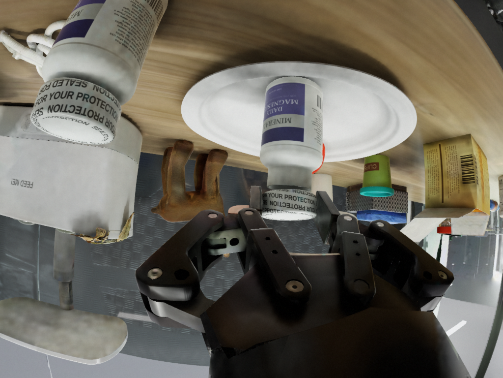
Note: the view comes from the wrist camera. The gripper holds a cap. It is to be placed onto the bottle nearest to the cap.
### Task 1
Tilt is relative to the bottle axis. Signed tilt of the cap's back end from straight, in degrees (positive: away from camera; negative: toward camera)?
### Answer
-6°
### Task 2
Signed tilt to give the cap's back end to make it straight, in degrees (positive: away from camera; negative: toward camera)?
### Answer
+6°
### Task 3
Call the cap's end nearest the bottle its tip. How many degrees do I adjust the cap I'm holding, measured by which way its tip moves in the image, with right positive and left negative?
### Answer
4°
